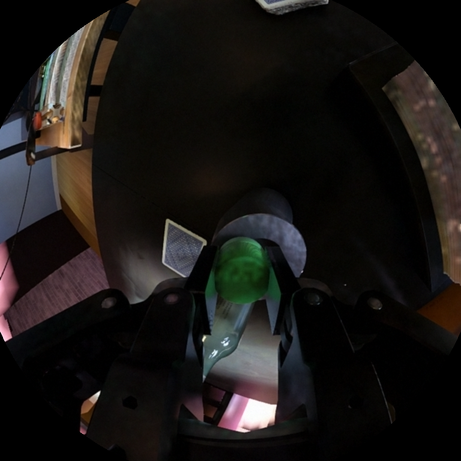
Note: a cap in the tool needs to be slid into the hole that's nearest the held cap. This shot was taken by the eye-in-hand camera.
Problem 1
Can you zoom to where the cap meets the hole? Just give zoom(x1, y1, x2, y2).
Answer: zoom(140, 160, 320, 340)
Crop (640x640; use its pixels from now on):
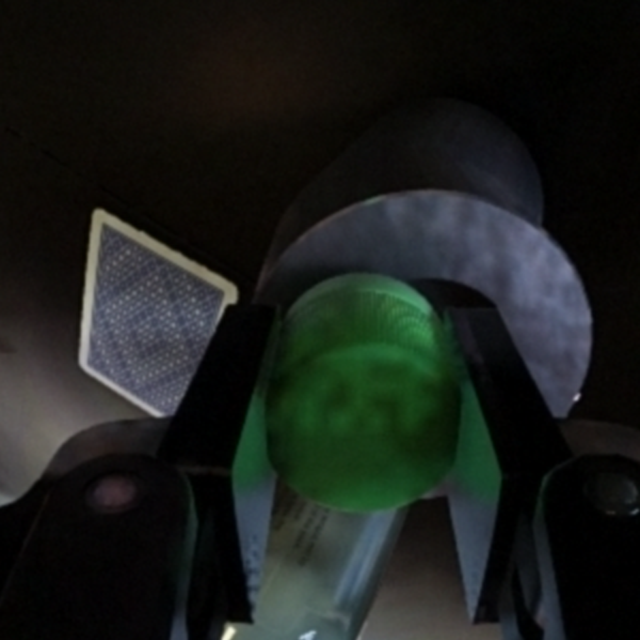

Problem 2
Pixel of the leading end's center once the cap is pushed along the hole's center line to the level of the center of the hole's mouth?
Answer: (360, 341)

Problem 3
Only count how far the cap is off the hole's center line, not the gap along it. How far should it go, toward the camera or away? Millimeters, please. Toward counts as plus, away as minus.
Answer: -6 mm

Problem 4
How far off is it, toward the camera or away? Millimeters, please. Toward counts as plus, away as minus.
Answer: +6 mm

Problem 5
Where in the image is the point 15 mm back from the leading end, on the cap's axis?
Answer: (362, 404)

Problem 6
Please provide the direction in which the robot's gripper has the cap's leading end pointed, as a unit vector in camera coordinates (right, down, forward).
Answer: [0.04, -0.31, 0.95]

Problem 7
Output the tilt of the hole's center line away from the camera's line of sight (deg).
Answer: 31.6°

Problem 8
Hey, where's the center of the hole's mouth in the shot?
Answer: (422, 368)

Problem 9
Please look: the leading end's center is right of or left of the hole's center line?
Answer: left

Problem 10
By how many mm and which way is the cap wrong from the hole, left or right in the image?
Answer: 9 mm left

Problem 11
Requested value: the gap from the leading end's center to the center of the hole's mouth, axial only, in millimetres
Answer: 3 mm

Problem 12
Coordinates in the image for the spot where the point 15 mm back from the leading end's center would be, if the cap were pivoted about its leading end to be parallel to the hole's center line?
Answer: (363, 407)

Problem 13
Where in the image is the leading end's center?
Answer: (361, 350)

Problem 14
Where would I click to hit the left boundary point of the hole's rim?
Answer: (325, 381)
